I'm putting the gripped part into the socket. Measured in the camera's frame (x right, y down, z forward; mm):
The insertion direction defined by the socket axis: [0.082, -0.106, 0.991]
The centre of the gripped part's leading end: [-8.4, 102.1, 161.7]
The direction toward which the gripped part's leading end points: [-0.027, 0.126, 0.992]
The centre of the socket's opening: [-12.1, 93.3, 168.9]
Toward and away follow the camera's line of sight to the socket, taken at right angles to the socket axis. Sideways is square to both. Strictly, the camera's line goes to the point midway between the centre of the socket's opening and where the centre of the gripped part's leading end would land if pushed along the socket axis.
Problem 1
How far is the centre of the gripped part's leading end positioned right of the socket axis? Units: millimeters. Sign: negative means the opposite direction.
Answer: 5.9

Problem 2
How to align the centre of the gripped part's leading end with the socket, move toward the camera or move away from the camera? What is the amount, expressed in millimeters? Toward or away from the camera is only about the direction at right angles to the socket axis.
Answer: toward, 7.0 mm

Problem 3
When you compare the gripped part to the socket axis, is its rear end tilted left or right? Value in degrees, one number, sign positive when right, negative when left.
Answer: 3.4

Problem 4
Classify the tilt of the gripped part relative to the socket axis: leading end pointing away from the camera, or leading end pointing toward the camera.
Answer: away
